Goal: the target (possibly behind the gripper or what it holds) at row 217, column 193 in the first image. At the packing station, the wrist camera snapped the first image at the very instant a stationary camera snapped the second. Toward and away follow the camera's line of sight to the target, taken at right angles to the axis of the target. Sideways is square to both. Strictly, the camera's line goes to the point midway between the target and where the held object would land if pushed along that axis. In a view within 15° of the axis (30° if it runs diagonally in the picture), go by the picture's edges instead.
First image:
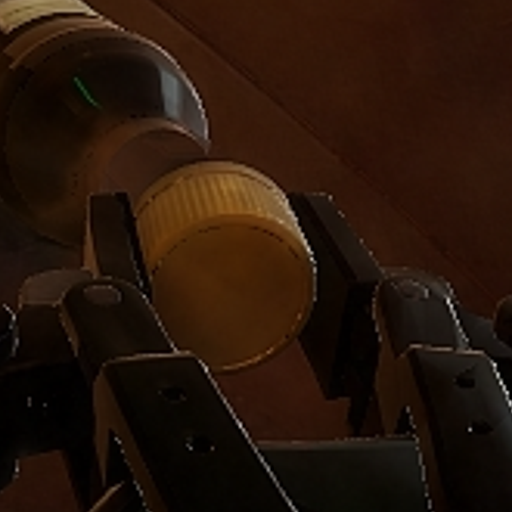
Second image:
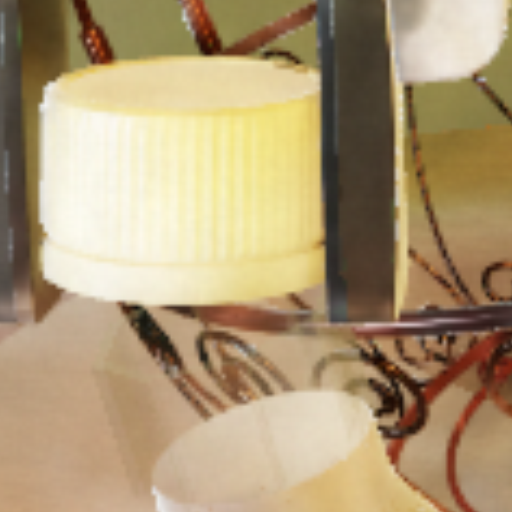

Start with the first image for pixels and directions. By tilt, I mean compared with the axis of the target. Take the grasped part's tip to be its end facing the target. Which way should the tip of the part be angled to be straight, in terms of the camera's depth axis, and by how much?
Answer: Toward the camera, 7°
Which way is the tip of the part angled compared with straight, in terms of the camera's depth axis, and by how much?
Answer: Away from the camera, 7°
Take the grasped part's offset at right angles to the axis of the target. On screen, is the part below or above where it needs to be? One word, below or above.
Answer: below
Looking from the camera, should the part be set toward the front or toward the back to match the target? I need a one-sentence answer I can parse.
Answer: It should be set toward the front.
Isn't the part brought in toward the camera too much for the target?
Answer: No
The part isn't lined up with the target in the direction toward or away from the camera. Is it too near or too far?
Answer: Too far
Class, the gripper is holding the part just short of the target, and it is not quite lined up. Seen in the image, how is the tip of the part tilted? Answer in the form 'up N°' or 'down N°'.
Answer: up 16°
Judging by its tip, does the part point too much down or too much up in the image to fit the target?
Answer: up
